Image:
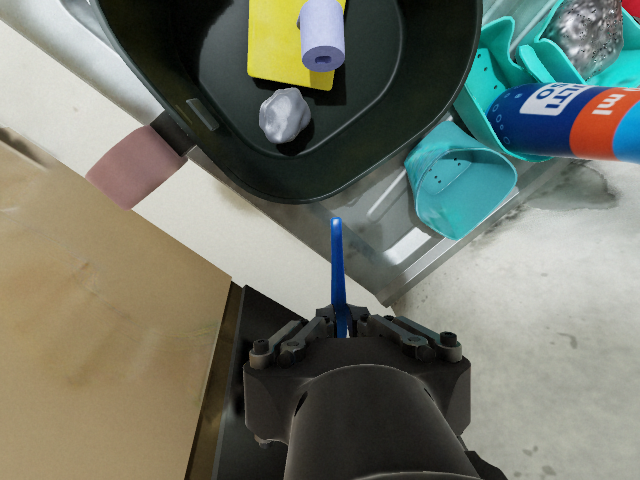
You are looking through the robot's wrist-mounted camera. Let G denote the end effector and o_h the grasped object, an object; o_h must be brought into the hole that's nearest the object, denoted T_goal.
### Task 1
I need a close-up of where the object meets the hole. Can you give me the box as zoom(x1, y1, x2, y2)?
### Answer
zoom(170, 30, 460, 320)
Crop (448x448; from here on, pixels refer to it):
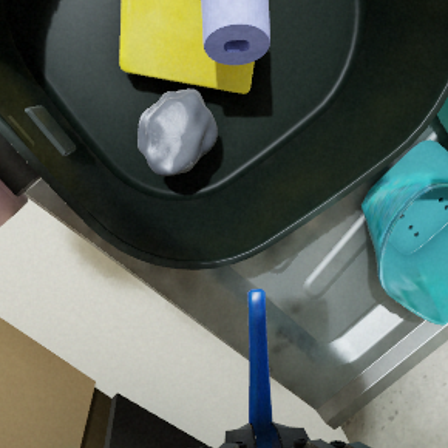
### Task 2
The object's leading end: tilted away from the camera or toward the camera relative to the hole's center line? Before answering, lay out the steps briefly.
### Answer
If it were straight, the object would be seen about 87° from end-on
It's seen about 92° from end-on
Its tail end leans 92 - 87 = 5° away from the camera, so its leading end points toward the camera
Final answer: Toward
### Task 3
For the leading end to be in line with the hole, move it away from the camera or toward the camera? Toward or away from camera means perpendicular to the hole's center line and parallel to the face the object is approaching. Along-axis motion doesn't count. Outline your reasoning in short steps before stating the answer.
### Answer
Leading end at (256, 289), hole at (236, 46)
Gap along the axis ≈ 124.1 mm
Pushed straight in, it lands at (245, 41)
Its miss has a component of 4.5 px toward the camera
Scale that way ≈ 1.24 px/mm
Offset = 4.5 / 1.24 = 3.6 mm
Final answer: Away
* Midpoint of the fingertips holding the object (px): (260, 427)
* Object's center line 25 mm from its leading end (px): (258, 337)
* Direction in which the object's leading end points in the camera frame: [-0.05, -0.99, -0.12]
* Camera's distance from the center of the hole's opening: 25.8 cm
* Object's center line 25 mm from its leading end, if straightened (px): (258, 337)
